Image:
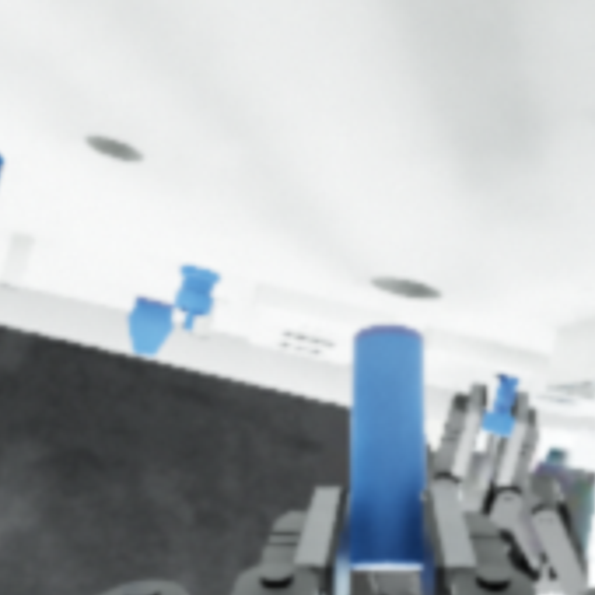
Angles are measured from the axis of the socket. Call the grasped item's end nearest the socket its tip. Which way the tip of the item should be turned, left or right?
It should be turned to the right.
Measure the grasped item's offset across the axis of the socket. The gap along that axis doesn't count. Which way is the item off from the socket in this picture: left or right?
left
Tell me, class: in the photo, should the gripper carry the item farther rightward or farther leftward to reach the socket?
It should carry it farther rightward.
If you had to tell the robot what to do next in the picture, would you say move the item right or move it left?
I'd say move it right.
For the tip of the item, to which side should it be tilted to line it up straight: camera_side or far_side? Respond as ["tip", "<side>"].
["tip", "camera_side"]
